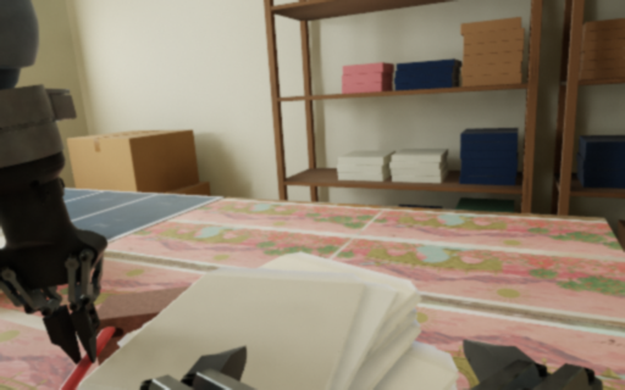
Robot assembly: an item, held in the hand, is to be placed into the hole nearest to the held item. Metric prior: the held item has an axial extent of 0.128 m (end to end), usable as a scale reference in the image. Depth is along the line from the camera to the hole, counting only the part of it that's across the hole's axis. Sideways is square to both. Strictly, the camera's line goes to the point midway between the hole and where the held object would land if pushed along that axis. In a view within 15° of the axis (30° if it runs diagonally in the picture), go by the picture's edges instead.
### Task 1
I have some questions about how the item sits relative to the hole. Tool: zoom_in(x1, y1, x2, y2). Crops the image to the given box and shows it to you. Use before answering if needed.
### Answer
zoom_in(40, 260, 170, 390)
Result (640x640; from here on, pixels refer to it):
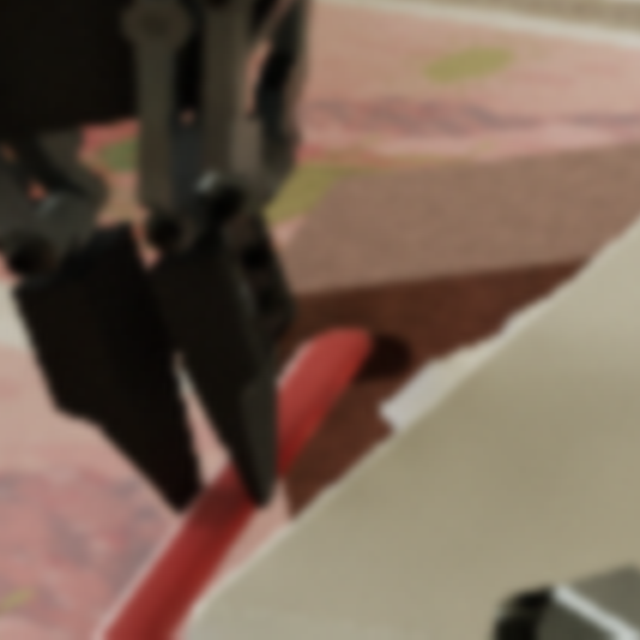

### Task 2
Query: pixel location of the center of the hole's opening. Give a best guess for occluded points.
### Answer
(367, 358)

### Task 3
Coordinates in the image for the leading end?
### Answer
(346, 334)

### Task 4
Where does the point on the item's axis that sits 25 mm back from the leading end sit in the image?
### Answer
(303, 395)

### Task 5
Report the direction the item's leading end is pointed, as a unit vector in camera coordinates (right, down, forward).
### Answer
[-0.09, -0.21, 0.97]

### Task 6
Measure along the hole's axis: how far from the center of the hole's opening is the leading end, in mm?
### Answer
10.4 mm

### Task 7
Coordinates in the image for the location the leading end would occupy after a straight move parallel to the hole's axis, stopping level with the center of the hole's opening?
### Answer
(362, 311)

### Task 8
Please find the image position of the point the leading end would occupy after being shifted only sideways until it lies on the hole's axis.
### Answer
(351, 383)

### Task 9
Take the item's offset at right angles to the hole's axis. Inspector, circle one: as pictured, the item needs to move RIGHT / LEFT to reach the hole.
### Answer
Right

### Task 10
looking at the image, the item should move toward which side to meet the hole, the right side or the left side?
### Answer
the right side

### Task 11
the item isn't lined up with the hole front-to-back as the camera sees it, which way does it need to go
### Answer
back, away from the camera

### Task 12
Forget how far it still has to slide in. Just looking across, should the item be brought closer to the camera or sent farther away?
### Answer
farther away
